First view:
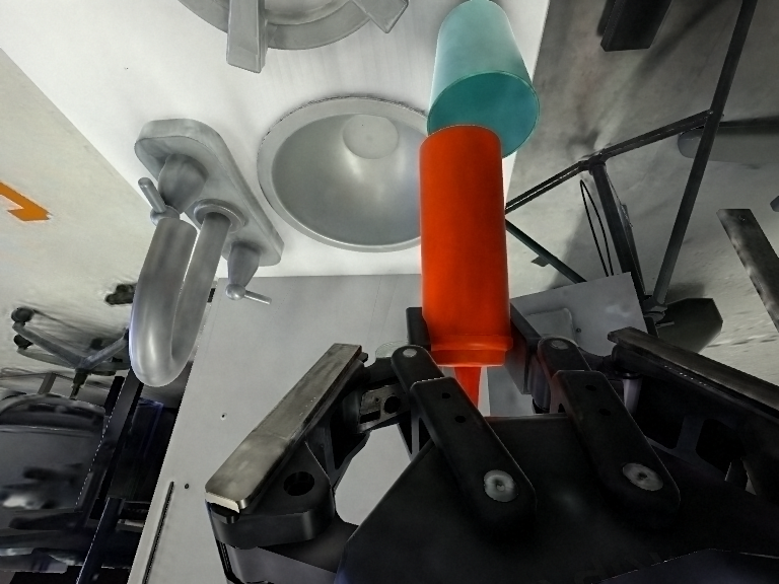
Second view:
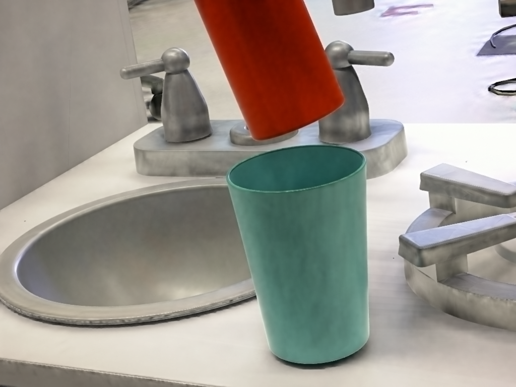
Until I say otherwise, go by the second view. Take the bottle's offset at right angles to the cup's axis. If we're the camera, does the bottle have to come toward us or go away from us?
toward us

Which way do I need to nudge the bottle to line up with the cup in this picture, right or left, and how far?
Left, 3 mm

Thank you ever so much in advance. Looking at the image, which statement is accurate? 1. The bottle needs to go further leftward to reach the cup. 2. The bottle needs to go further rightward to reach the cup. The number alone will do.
1

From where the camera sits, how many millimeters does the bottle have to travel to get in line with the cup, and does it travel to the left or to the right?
3 mm, to the left

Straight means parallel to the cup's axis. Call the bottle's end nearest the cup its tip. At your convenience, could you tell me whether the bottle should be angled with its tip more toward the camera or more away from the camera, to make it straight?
Away

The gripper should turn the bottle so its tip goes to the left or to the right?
So the tip goes to the left.

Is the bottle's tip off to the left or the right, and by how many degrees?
The right, 15°
